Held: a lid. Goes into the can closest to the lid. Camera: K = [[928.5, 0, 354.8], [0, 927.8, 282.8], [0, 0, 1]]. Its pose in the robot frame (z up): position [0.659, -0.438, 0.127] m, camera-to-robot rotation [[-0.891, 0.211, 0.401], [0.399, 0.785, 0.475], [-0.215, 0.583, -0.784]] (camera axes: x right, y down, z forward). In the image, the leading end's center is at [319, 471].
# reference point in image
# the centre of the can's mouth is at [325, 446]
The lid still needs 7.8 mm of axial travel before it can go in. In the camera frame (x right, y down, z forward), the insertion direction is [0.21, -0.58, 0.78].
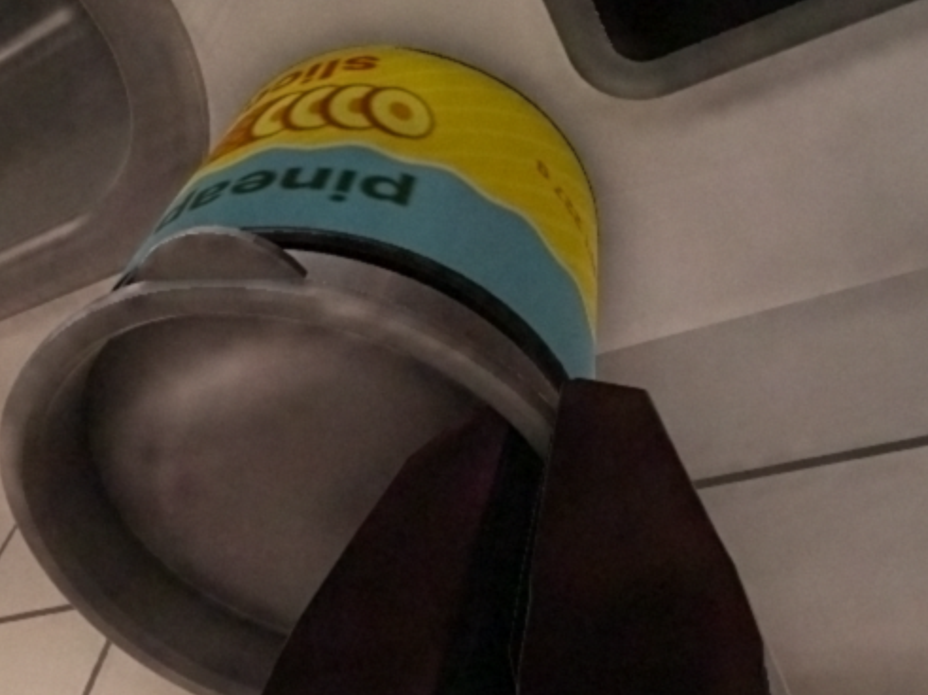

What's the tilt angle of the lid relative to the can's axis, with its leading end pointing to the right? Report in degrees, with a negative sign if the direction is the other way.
+1
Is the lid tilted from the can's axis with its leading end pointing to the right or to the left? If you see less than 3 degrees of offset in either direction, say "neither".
neither
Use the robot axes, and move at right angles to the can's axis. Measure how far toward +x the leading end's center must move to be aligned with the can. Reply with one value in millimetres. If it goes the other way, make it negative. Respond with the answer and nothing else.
+3
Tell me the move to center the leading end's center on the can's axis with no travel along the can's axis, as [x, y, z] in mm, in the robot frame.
[3.0, 3.4, 0.0]
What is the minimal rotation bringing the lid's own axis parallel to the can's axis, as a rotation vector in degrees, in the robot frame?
[-3, 1, 0]
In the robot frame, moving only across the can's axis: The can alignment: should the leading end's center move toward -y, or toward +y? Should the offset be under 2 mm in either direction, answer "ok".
+y
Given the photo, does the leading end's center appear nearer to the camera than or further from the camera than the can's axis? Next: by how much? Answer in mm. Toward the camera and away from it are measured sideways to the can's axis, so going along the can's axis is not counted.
4 mm nearer
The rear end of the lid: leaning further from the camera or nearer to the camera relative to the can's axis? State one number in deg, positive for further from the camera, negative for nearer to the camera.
-3
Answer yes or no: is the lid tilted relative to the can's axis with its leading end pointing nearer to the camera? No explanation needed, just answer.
No
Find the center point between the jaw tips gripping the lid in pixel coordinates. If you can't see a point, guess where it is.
[579, 481]
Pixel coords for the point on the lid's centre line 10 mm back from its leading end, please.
[294, 538]
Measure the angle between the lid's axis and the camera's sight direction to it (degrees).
47
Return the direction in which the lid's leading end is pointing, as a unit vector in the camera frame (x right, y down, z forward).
[0.22, -0.54, 0.81]
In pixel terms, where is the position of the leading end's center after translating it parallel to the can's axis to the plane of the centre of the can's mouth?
[335, 423]
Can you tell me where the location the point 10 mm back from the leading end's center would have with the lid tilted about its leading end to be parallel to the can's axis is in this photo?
[295, 542]
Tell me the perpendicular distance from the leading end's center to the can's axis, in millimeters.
5
